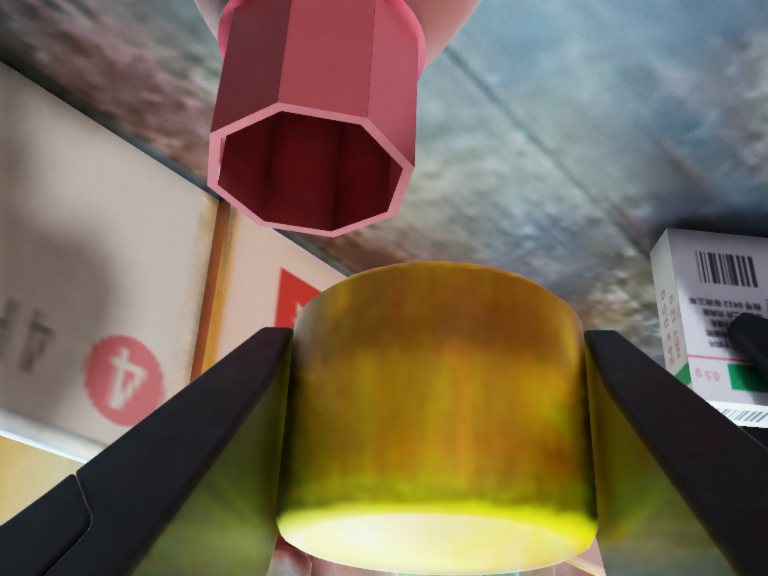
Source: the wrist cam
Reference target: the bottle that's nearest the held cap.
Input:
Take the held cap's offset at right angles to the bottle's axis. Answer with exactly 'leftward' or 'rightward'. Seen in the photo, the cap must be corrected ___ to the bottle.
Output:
leftward
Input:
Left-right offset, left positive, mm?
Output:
-17.5 mm
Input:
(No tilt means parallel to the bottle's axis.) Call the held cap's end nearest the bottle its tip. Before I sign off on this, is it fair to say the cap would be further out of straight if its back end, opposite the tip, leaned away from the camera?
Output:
Yes
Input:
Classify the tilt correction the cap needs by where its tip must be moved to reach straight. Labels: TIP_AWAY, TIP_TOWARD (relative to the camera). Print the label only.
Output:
TIP_AWAY
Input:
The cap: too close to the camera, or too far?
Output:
Too close
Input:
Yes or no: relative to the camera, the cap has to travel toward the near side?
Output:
No
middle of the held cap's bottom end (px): [437, 324]
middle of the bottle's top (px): [308, 176]
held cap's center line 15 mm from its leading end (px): [436, 444]
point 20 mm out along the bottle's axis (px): [294, 305]
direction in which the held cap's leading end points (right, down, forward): [0.04, -0.88, 0.48]
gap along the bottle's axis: 22.3 mm
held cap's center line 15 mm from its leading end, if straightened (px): [436, 442]
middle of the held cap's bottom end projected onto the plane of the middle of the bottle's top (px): [439, 178]
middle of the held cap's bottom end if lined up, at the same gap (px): [292, 321]
